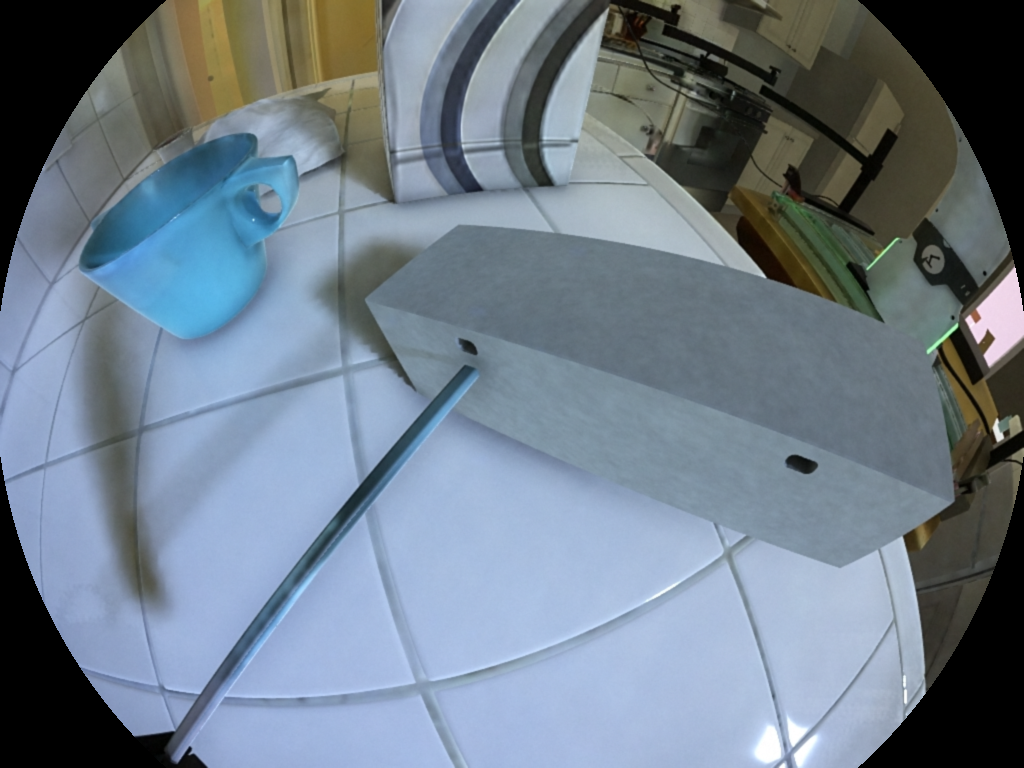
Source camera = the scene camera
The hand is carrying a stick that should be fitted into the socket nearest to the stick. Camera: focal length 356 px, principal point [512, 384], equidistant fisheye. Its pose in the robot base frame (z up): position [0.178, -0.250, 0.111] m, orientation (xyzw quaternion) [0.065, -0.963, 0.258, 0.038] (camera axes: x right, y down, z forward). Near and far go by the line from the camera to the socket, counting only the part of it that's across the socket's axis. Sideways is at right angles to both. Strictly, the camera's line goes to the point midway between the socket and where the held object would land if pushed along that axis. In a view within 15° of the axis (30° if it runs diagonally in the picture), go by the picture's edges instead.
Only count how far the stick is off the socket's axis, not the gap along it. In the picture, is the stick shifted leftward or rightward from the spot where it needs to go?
It's shifted rightward.
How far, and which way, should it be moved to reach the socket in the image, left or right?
5 mm left
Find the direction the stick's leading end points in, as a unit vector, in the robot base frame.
[-0.44, -0.90, -0.06]
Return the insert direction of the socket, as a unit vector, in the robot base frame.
[-0.45, -0.90, 0.00]
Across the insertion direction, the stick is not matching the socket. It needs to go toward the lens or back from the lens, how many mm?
Toward the lens, 3 mm.
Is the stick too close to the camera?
No.
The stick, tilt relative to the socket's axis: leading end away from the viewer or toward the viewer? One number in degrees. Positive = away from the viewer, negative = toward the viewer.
3.0
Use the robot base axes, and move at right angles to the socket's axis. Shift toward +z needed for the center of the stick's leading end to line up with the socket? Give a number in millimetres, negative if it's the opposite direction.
5
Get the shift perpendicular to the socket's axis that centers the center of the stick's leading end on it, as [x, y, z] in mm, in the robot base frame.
[2.8, -1.4, 4.8]
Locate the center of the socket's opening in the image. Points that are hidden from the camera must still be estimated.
[466, 346]
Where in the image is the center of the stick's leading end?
[471, 370]
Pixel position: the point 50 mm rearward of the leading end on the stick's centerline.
[323, 547]
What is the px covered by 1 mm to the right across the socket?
4.5
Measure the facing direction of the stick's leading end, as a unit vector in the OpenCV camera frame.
[0.53, -0.68, 0.51]
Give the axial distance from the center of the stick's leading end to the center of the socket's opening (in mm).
2 mm
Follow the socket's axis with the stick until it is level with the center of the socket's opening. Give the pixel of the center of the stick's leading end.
[476, 364]
